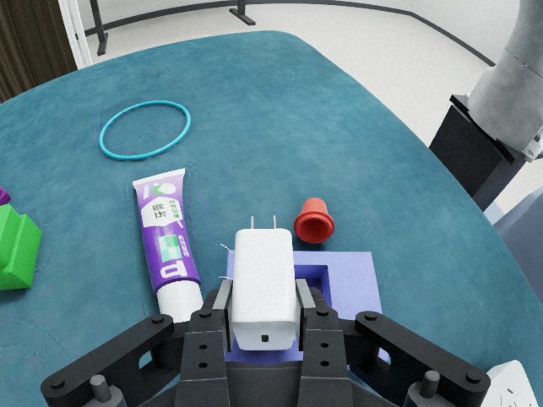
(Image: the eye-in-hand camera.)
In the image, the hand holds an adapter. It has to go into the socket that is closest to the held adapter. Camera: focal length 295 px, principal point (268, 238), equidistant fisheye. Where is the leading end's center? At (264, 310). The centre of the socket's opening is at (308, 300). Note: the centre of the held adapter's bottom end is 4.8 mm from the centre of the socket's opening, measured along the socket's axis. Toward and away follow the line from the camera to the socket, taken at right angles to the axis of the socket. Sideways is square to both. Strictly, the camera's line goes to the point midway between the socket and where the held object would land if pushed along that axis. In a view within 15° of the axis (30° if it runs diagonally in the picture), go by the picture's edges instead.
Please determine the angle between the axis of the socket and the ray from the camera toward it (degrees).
23

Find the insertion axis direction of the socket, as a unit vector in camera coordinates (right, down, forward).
[-0.06, 0.53, 0.85]

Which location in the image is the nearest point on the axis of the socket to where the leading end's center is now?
(309, 298)

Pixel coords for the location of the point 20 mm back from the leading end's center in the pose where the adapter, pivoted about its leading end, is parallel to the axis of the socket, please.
(266, 299)

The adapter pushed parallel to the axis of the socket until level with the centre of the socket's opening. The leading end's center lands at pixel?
(264, 313)

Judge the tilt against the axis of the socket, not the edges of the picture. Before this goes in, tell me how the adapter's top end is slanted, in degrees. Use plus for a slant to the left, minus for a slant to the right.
+5°

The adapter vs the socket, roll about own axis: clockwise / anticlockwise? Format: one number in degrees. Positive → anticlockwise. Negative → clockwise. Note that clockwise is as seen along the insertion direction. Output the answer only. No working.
0

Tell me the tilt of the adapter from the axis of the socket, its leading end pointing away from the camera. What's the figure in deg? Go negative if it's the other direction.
-3

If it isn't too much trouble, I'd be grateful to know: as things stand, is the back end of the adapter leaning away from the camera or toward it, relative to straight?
Away

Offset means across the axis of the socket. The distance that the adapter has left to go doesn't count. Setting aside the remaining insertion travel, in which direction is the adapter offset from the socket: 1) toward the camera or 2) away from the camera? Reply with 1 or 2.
1

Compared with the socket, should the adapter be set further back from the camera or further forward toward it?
Further back

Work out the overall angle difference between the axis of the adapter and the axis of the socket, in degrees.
6
